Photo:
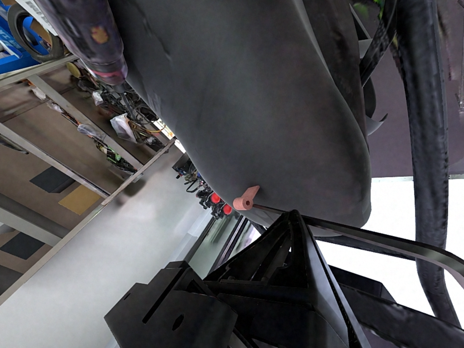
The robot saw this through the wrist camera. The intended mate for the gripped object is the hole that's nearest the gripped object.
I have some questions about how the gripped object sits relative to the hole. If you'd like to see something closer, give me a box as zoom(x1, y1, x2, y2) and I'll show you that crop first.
zoom(200, 150, 300, 250)
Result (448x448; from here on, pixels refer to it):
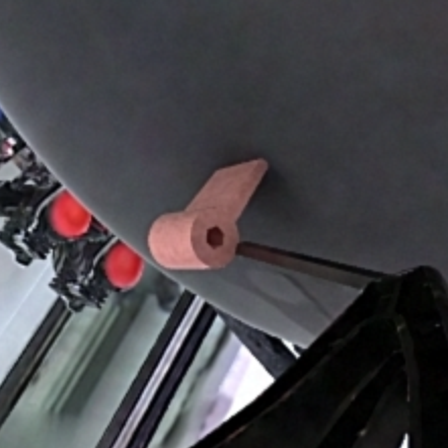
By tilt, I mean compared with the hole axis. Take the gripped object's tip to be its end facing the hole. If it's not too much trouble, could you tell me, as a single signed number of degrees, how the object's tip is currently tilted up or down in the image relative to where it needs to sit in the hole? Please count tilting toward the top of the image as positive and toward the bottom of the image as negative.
+7°
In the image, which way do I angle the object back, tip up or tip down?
Tip down
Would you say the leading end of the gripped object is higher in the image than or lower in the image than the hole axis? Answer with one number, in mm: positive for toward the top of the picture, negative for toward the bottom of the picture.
-4.1
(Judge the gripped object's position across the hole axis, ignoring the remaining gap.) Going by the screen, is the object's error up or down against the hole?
The error is down on the screen.
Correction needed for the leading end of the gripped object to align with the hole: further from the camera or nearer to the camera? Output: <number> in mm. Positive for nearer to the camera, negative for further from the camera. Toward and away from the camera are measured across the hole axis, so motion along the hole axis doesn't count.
8.1
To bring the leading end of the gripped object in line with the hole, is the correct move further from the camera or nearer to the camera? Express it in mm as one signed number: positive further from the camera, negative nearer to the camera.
-8.1
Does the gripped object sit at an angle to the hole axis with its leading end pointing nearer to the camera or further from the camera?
further
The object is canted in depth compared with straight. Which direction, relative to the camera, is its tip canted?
Away from the camera
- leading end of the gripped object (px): x=243, y=250
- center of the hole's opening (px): x=215, y=237
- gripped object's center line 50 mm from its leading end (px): x=340, y=276
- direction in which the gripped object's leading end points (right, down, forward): [-0.27, 0.09, 0.96]
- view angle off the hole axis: 35°
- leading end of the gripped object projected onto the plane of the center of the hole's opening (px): x=239, y=250
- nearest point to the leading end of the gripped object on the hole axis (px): x=218, y=237
